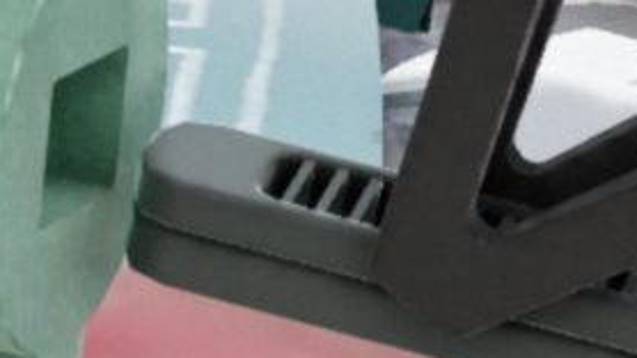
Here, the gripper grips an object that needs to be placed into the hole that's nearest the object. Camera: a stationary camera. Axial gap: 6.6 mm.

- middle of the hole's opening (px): [84, 136]
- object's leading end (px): [139, 189]
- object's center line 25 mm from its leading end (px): [326, 240]
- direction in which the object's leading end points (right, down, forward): [-0.96, -0.26, 0.08]
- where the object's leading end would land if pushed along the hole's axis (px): [91, 179]
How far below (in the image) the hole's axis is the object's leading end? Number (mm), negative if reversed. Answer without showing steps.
+5.3
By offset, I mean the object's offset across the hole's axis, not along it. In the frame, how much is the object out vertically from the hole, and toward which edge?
5.3 mm, toward the bottom edge
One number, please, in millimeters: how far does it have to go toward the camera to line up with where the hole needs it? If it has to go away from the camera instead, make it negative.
+5.9 mm
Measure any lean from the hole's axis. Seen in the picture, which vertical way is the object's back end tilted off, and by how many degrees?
Down, 3°
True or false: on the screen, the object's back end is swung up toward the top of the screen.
False
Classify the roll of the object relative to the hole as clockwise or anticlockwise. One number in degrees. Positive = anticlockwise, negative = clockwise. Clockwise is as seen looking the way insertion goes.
+8
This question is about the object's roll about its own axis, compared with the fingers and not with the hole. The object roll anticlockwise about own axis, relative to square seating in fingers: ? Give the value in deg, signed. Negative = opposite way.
+4
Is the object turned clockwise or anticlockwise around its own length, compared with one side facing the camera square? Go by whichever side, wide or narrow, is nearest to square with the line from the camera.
anticlockwise
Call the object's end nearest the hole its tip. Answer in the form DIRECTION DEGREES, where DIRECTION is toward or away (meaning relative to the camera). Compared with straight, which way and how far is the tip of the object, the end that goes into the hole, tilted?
toward 9
